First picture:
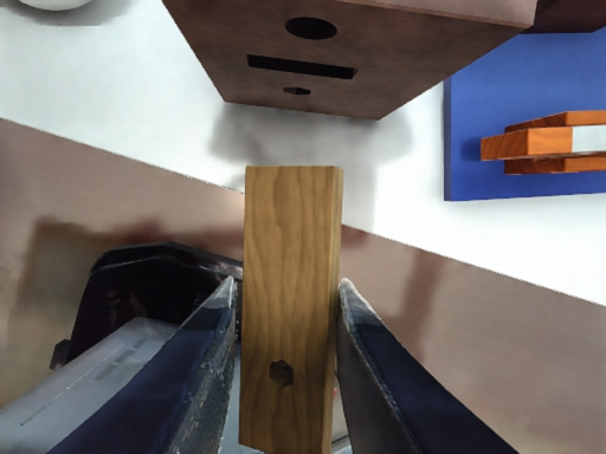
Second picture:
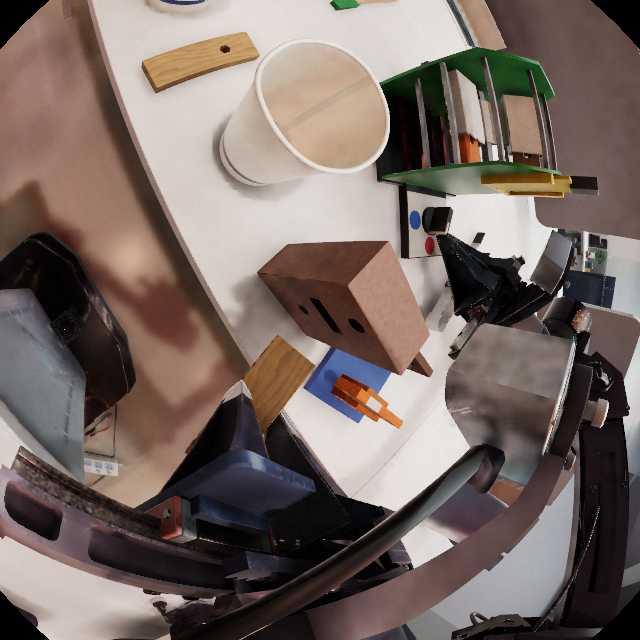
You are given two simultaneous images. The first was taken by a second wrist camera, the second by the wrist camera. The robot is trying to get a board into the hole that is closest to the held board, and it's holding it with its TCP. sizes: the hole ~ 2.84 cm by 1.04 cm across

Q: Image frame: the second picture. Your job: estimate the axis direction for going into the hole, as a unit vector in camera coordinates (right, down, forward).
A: [0.65, -0.70, 0.30]
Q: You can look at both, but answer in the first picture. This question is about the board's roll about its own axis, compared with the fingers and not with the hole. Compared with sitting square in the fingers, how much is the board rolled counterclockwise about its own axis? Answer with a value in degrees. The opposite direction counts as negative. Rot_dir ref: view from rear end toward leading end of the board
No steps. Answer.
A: 26.5
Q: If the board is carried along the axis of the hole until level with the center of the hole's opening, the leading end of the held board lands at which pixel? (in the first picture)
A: [303, 68]
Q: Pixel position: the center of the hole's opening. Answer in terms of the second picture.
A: [326, 316]
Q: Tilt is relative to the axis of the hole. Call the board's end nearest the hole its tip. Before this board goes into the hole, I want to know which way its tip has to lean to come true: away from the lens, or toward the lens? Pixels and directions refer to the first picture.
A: Toward the lens
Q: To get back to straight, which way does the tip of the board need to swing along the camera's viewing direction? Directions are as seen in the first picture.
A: Toward the camera
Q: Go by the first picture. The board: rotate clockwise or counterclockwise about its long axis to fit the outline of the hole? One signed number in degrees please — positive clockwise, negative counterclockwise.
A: 27.2
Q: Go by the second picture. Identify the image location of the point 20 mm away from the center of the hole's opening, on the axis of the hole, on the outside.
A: [302, 342]
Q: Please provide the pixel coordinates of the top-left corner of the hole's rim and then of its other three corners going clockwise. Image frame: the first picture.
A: [246, 53], [359, 68], [351, 80], [249, 66]
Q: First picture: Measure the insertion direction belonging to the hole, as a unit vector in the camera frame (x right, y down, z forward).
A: [0.10, -0.99, -0.10]
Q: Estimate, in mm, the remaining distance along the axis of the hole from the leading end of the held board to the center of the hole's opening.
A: 26 mm
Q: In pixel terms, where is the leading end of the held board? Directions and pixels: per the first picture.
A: [293, 166]
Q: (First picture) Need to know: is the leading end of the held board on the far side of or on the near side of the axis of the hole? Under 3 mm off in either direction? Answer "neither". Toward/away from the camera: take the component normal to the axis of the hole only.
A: neither
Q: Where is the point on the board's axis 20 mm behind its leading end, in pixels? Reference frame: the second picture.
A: [272, 379]
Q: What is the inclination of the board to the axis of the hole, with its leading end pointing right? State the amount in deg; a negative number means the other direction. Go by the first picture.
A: -3.6
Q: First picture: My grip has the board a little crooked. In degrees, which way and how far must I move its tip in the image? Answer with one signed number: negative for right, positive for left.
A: -3.6°
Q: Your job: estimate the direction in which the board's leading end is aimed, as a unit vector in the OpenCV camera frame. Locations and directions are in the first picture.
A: [0.04, -1.00, -0.07]
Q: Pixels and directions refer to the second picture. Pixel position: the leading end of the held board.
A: [295, 350]
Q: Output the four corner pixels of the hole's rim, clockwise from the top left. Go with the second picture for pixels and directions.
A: [308, 296], [318, 299], [343, 335], [332, 331]
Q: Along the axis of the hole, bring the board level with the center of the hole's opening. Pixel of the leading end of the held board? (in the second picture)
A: [326, 317]
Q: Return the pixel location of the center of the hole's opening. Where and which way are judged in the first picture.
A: [302, 67]
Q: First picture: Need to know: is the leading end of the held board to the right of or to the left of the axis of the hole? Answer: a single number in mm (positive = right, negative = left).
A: 0
